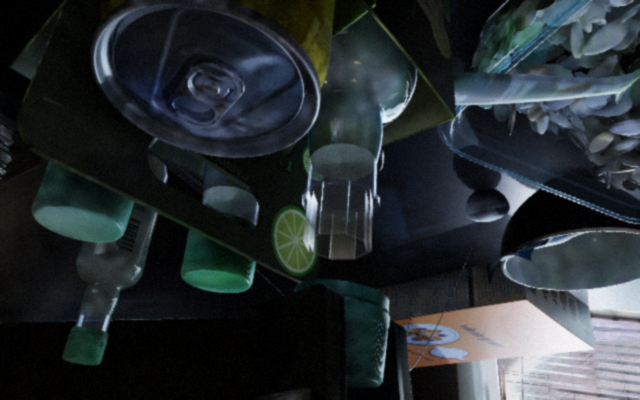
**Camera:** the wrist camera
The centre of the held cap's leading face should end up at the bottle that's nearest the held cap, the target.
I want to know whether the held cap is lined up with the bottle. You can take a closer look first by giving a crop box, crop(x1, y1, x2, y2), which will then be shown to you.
crop(260, 170, 430, 340)
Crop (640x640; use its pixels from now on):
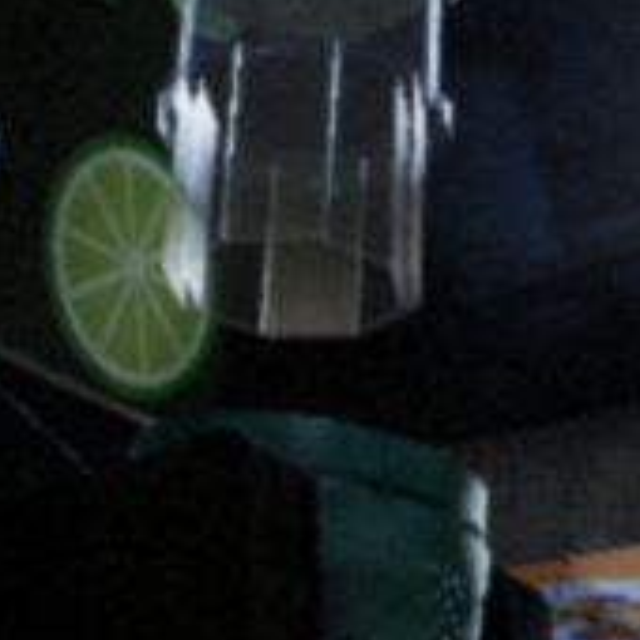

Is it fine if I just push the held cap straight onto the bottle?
Not yet. Tilt the held cap's back end 4° right and 2° closer to the camera, pivoting on its leading end. Shift the held cap 2.0 mm left and 9.9 mm farther from the camera. Then guide it straight on.

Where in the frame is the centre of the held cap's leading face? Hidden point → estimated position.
(307, 473)

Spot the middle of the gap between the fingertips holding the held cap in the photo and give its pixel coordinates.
(279, 539)

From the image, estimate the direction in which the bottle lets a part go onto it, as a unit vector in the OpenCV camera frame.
[0.08, -0.87, 0.49]

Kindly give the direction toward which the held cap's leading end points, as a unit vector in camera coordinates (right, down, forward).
[0.15, -0.88, 0.46]

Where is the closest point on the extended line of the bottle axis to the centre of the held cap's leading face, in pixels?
(277, 515)

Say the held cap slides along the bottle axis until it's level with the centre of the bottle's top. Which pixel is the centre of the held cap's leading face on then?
(321, 235)
